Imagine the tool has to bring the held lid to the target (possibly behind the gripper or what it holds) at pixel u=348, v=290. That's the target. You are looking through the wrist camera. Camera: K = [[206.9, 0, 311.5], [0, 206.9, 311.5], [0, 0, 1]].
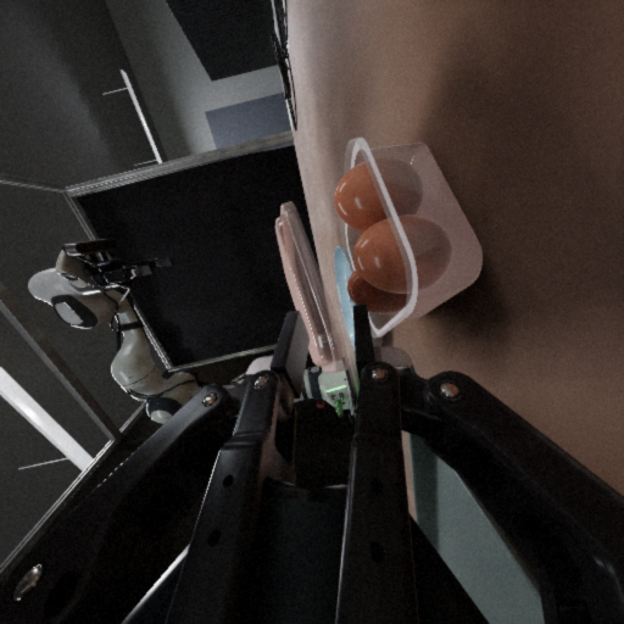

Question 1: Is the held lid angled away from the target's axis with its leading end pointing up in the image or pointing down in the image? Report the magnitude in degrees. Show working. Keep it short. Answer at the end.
Leading end at (313, 298)
10 mm back along its center line: (299, 302)
If it were straight, that would be at (299, 301)
The difference has a component of 1.0 px down in the image
At about 1.41 px/mm, that's 1.0 / 1.41 = 0.7 mm
Its rear end leans asin(0.7 / 10) = 4° that way, so its leading end points up in the image
Answer: up, 4 degrees
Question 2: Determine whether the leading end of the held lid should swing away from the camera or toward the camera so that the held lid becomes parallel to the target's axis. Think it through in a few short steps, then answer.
If it were straight, the held lid would be seen about 90° from end-on
It's seen about 82° from end-on
Its rear end leans 90 - 82 = 8° toward the camera, so its leading end points away from the camera
Answer: toward
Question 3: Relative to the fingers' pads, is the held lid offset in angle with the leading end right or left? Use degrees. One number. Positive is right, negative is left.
68
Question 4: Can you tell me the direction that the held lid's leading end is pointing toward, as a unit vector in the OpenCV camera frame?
[0.95, -0.29, 0.11]
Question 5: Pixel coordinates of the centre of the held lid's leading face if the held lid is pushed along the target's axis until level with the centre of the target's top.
(349, 290)
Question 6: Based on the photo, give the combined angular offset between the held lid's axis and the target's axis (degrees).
9 degrees
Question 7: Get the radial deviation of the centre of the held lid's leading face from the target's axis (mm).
3.4 mm
